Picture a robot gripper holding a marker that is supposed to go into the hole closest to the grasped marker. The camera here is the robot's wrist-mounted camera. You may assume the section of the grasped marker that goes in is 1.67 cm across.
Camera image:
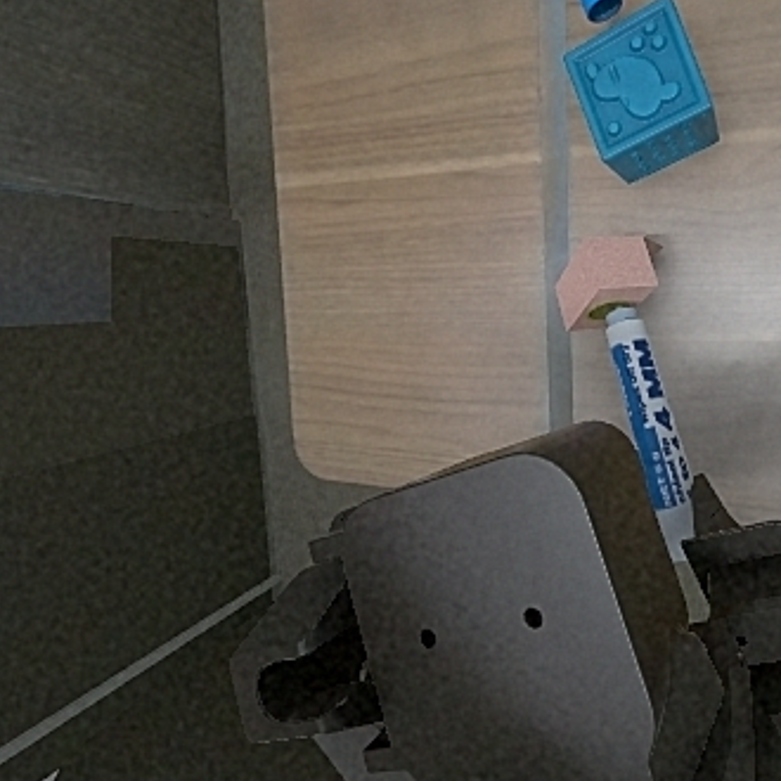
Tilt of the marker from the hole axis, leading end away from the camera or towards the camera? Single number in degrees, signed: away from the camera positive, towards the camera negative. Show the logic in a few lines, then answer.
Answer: If it were straight, the marker would be seen about 69° from end-on
It's seen about 69° from end-on
Its rear end leans 69 - 69 = 0°
So: 0
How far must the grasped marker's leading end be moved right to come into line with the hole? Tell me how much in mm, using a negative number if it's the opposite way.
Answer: -5.1
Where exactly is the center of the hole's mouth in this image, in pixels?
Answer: (607, 310)
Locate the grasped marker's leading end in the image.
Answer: (618, 306)
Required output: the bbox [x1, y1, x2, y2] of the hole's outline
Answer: [588, 301, 627, 319]
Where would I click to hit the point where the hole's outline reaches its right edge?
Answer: (627, 305)
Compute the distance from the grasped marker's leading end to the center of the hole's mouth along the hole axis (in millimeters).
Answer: 4.3
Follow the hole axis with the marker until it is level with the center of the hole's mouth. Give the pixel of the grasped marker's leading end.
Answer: (616, 297)
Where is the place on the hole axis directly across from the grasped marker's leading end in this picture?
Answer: (610, 319)
